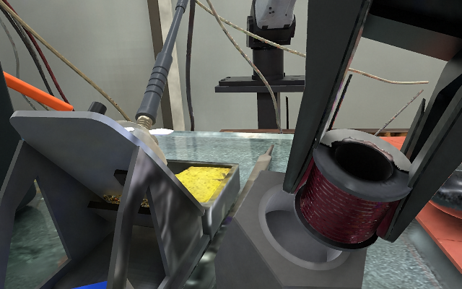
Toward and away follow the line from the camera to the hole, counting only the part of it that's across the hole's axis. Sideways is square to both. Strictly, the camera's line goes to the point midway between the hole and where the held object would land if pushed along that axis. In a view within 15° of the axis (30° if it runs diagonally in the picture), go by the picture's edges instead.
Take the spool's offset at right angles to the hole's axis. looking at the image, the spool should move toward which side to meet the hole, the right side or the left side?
the left side
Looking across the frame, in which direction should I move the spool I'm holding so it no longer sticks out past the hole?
To the left.
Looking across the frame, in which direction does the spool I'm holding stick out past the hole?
To the right.
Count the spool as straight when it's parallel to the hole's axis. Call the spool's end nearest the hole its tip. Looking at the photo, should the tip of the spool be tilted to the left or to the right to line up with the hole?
To the left.
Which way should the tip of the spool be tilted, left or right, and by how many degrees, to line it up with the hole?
Left, 8.0 degrees
